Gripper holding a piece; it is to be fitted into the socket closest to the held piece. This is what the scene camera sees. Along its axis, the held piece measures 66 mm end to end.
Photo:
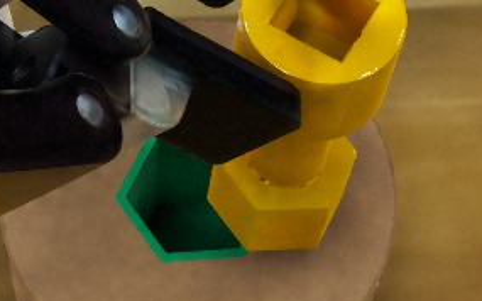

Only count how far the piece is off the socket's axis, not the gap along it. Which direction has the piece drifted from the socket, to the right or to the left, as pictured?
It has drifted to the right.
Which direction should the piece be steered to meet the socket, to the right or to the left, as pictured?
It should be steered to the left.
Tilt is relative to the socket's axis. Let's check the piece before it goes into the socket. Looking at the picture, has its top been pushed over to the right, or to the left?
Right
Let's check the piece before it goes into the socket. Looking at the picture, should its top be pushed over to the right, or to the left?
Left
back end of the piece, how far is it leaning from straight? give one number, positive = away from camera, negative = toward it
+5°
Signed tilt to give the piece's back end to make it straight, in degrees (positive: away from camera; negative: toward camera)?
-5°
